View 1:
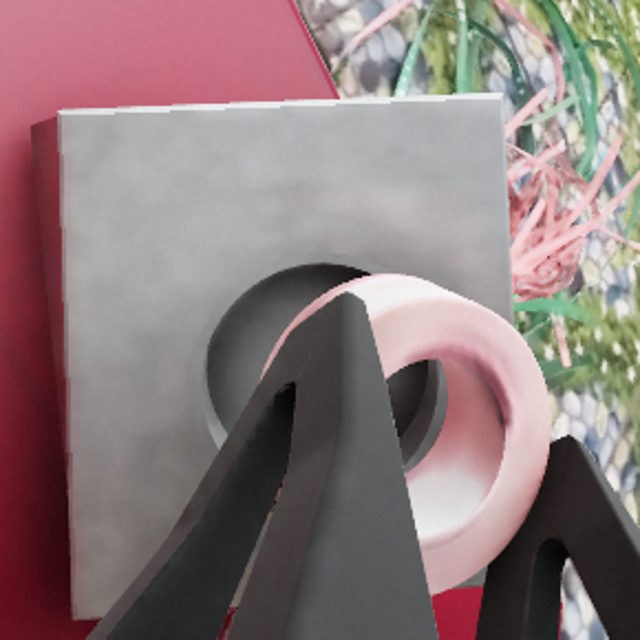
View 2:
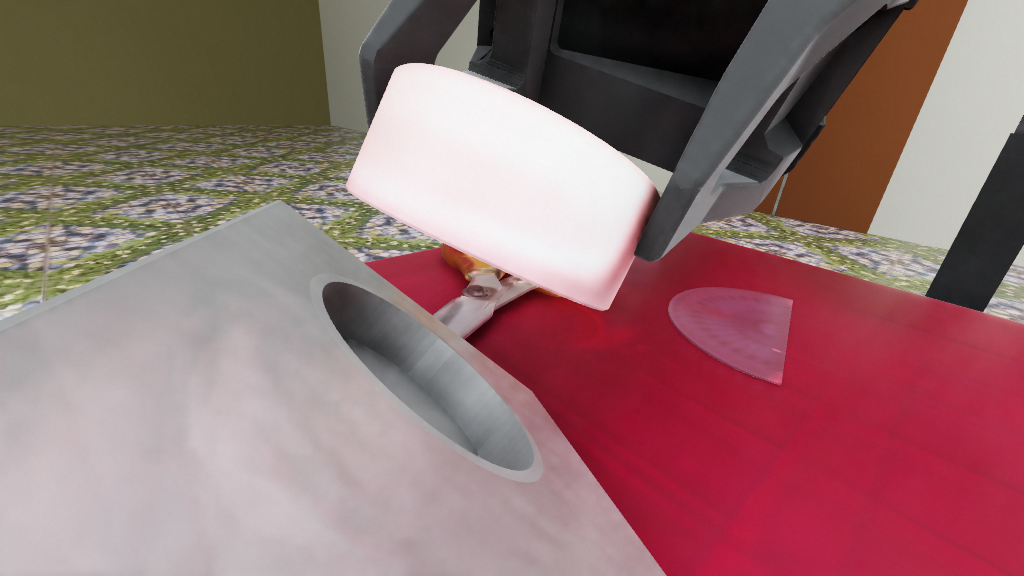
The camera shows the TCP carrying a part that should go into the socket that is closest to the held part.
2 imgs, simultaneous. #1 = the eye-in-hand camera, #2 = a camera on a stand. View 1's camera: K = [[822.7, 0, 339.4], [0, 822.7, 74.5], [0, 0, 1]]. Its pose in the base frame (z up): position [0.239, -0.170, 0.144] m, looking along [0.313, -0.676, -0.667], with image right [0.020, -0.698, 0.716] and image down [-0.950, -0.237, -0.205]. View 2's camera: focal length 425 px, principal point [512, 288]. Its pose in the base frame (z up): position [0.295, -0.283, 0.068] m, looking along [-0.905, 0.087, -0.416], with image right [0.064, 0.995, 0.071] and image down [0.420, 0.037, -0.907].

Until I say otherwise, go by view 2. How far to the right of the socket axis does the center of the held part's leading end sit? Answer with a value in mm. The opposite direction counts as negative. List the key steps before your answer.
Leading end at [481, 250], socket at [435, 368]
Gap along the axis ≈ 20.8 mm
Pushed straight in, it lands at [396, 346]
Its miss has a component of 44.1 px to the left
Scale that way ≈ 5.92 px/mm
Offset = 44.1 / 5.92 = 7.4 mm
=> -7.4
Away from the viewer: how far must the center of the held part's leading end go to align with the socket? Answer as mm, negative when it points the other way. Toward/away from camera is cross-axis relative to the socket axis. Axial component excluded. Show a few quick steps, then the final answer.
View 2: leading end at [481, 250], socket at [435, 368]
View 1: leading end at [379, 405], socket at [320, 382]
Let g be the gap along the axis, d the offset away from view 2's camera, and s the offset to the right in view 2
s ≈ -7.4 mm
In view 2 it looks 18.7 mm out along the axis: 0.97 g + 0.24 d + 0.01 s = 18.7
In view 1 it looks 5.1 mm out along the axis: 0.32 g + 0.84 d - 0.43 s = 5.1
Solving: g = 20.7 mm, d = -5.6 mm
=> 5.6
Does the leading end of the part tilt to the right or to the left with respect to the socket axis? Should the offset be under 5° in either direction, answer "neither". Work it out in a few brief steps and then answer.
Leading end at [481, 250]
10 mm back along its center line: [507, 193]
If it were straight, that would be at [522, 204]
The difference has a component of 17.4 px to the left
At about 6.24 px/mm, that's 17.4 / 6.24 = 2.8 mm
Its tail end leans asin(2.8 / 10) = 16° that way, so its leading end points to the right
=> Right
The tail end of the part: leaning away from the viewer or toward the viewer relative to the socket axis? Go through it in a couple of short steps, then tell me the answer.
If it were straight, the part would be seen about 92° from end-on
It's seen about 87° from end-on
Its tail end leans 92 - 87 = 5° toward the viewer, so its leading end points away from the viewer
=> Toward
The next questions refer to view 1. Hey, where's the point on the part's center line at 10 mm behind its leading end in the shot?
[404, 427]
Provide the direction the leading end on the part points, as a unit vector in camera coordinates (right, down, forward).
[-0.36, 0.03, 0.93]
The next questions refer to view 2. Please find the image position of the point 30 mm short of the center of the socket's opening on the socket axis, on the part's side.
[548, 240]
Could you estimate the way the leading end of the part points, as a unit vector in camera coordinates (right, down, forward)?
[-0.43, 0.90, 0.10]
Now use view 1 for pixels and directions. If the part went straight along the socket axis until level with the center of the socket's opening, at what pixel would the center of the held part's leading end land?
[366, 366]
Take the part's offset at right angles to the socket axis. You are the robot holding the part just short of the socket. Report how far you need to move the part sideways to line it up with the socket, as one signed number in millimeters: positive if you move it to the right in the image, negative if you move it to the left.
-9.3 mm
